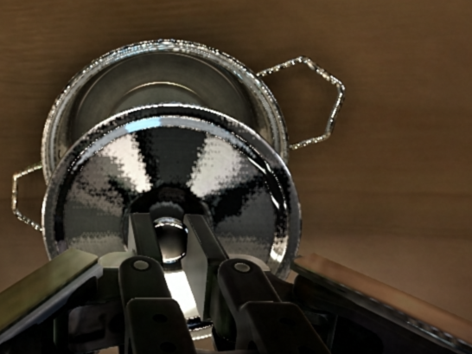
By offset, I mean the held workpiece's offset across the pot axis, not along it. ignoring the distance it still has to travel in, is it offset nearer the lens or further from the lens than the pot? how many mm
further from the lens, 18.8 mm
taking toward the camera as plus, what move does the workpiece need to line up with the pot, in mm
+18.8 mm
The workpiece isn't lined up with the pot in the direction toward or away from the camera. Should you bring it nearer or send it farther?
Nearer
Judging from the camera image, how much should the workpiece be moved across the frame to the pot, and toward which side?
1.8 mm toward the left
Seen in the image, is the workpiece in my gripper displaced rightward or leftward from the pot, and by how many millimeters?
Rightward, 1.8 mm
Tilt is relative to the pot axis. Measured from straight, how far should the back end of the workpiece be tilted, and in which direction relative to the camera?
9°, away from the camera
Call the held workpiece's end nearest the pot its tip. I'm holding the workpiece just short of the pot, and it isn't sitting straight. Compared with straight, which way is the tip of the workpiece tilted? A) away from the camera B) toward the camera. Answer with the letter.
A
